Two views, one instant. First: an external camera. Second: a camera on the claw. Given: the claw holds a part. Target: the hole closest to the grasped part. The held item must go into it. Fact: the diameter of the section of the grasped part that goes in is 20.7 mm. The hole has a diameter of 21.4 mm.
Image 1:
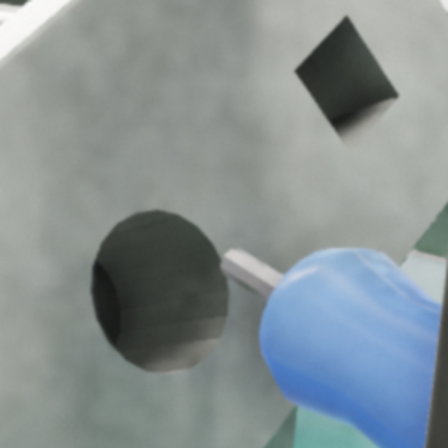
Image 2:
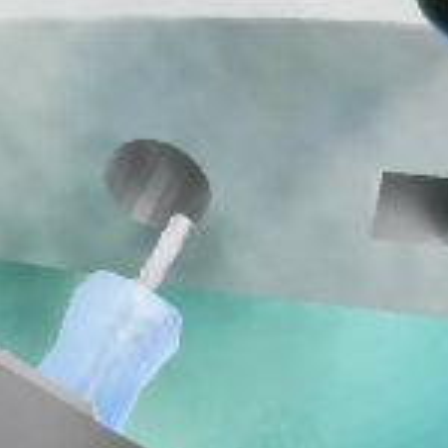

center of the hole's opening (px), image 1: (163, 291)
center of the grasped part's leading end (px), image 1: (232, 262)
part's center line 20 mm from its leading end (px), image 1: (335, 327)
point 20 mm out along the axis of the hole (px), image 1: (258, 272)
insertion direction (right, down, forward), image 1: [-0.62, 0.10, 0.78]
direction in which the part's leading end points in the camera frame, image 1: [-0.63, -0.41, 0.66]
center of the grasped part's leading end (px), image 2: (183, 219)
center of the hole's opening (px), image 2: (156, 186)
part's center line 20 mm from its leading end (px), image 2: (128, 314)
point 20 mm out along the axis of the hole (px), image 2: (117, 255)
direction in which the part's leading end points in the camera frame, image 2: [0.50, -0.83, 0.25]
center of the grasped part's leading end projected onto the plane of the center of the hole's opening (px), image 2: (193, 198)
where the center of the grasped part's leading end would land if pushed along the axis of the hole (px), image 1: (203, 268)

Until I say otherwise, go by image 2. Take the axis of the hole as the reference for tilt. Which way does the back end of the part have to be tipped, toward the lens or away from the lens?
Toward the lens

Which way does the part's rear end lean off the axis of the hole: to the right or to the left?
left

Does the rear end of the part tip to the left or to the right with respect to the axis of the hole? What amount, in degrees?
left, 2°

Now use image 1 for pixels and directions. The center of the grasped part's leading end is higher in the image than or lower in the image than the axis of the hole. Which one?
higher
